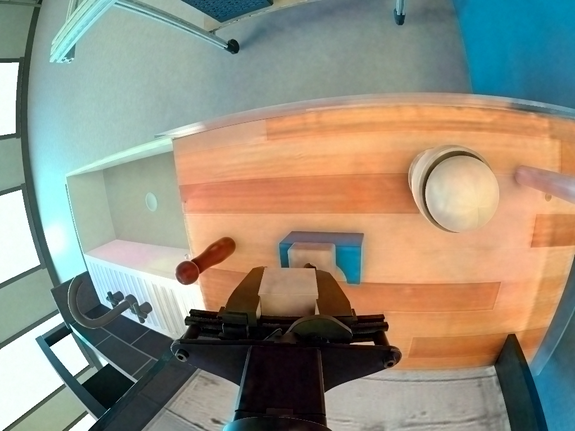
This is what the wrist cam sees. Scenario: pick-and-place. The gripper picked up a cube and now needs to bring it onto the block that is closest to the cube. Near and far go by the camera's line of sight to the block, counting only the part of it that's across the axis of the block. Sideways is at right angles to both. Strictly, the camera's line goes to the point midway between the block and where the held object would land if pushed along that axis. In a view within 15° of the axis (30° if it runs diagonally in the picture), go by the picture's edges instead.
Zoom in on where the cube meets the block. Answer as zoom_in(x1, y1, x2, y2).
zoom_in(220, 220, 360, 360)
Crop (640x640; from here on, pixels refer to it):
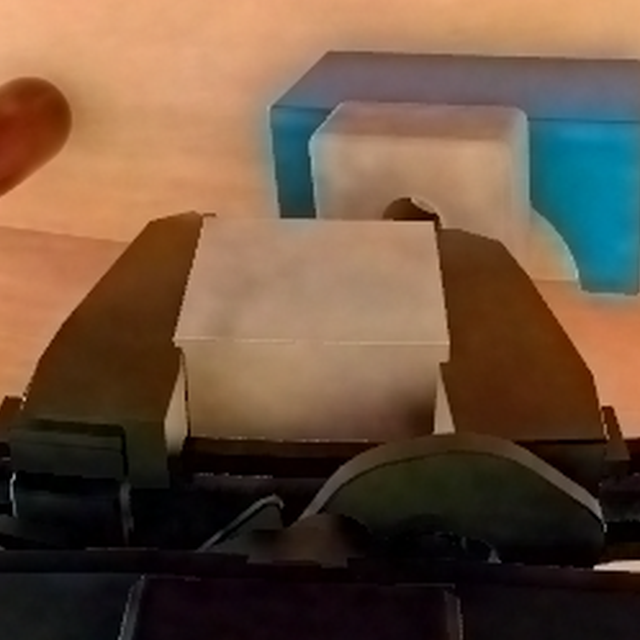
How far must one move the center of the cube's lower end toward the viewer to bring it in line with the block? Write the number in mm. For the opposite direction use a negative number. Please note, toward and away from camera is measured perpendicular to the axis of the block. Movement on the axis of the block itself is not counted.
+6.4
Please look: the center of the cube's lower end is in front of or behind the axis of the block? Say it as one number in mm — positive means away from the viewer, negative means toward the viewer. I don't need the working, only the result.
+6.4
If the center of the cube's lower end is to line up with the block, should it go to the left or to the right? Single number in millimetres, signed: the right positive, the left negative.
+4.9
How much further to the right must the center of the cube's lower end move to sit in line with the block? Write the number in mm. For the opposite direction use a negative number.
+4.9
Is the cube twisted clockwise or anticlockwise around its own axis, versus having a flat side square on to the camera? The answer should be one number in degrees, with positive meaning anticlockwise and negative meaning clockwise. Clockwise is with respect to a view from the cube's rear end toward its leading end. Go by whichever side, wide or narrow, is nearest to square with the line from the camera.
+2.1
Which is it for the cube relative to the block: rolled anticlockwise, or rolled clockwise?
clockwise
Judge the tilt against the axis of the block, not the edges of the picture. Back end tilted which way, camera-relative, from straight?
Toward the camera.
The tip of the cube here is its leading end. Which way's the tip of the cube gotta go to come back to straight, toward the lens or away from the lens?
Toward
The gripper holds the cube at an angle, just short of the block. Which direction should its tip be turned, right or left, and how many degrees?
Right, 16.0 degrees
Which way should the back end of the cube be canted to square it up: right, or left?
It should be canted left.
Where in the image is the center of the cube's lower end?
(318, 312)
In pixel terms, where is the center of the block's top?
(411, 230)
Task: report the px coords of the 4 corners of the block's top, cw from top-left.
(304, 133), (510, 142), (515, 323), (322, 306)
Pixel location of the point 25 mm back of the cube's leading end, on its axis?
(311, 426)
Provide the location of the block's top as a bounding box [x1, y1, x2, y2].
[304, 133, 515, 323]
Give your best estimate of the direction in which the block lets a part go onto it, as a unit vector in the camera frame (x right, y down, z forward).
[0.35, -0.27, 0.90]
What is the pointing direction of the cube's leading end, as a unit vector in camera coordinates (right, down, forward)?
[0.04, -0.27, 0.96]
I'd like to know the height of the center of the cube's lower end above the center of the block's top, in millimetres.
20.0 mm
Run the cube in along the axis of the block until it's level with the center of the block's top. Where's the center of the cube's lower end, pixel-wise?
(363, 243)
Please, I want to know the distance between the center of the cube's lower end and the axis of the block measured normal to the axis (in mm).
8.1 mm
